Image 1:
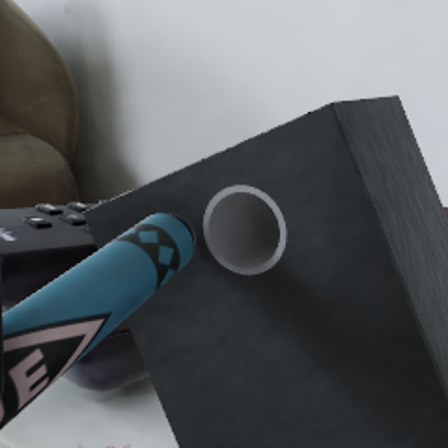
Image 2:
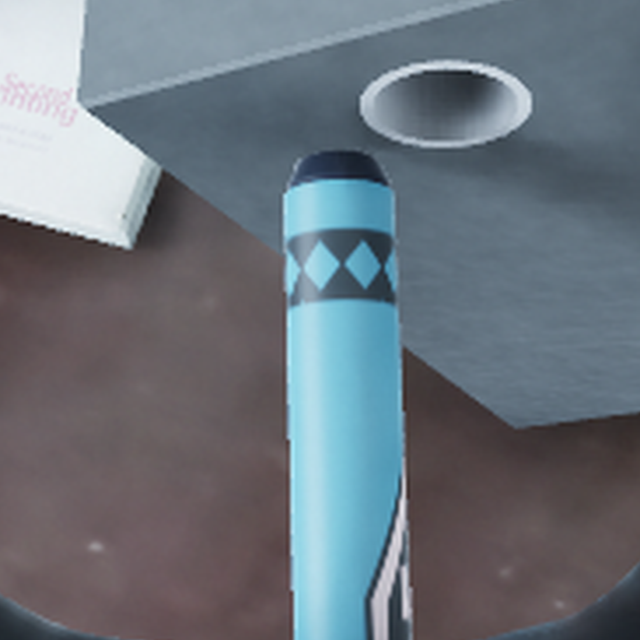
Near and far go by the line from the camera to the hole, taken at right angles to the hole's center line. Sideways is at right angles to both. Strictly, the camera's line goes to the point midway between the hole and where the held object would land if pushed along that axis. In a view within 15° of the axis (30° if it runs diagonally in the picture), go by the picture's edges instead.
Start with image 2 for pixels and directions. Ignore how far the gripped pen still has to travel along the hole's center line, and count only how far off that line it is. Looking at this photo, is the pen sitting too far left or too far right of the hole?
It's sitting too far left.

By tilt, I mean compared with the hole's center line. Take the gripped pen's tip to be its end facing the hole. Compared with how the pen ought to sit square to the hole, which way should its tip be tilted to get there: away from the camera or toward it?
Away from the camera

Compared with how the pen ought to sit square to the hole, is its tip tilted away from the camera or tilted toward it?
Toward it

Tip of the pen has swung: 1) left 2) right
1

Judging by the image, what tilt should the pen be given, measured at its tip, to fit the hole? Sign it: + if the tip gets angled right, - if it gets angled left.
2.2°
